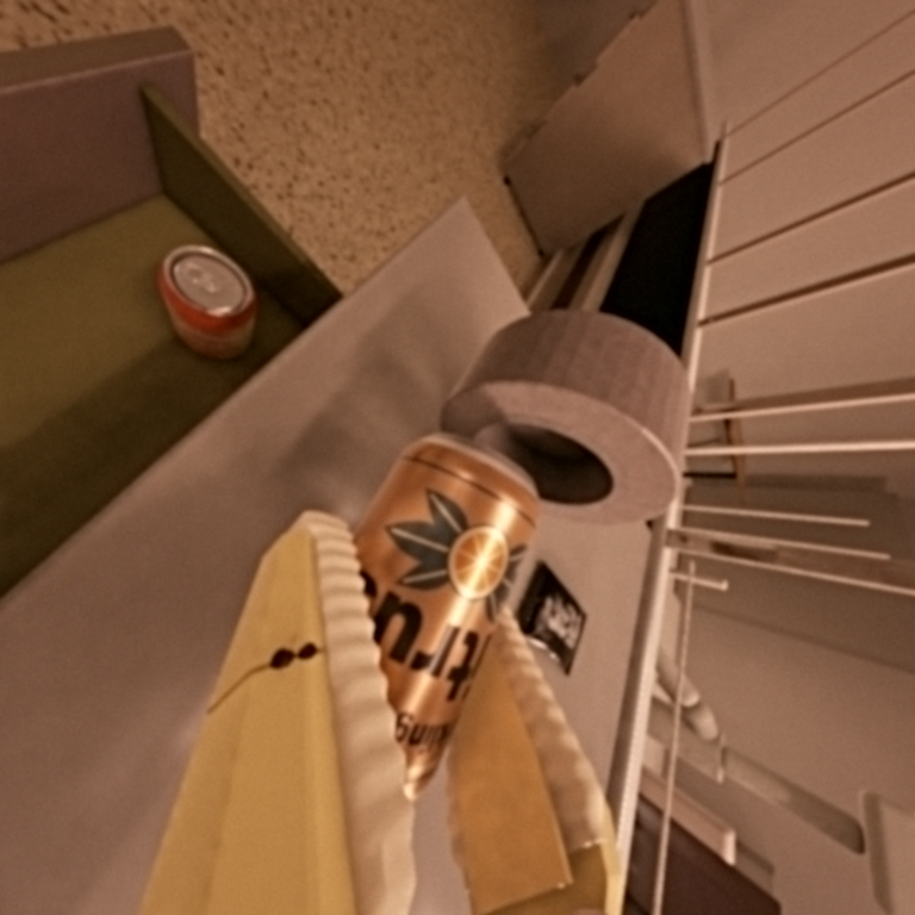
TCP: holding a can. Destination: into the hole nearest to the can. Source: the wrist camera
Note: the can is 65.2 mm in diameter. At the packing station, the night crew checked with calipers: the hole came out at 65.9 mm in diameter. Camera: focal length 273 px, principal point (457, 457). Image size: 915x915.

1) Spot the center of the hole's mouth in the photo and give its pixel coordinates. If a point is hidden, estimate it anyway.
(536, 469)
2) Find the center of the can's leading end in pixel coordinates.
(480, 465)
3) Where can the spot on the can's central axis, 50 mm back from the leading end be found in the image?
(426, 571)
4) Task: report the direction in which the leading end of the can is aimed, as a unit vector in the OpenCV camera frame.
[0.46, -0.85, 0.27]
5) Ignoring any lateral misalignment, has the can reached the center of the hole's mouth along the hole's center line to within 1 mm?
no
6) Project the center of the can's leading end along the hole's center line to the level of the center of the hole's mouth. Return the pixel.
(492, 441)
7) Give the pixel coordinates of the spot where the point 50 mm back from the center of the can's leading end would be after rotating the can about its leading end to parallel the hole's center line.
(425, 571)
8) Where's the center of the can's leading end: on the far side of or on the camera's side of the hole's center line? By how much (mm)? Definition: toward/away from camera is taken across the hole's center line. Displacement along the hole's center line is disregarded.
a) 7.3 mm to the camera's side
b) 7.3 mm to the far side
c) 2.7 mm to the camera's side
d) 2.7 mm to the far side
a
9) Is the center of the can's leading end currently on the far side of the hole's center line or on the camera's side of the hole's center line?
camera's side
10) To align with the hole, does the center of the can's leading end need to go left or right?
right
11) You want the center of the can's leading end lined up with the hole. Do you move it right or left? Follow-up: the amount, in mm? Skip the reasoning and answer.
right, 24.5 mm
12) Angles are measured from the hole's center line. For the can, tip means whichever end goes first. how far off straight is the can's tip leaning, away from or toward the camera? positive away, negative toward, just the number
-9°
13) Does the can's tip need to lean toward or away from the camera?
It needs to lean away from the camera.
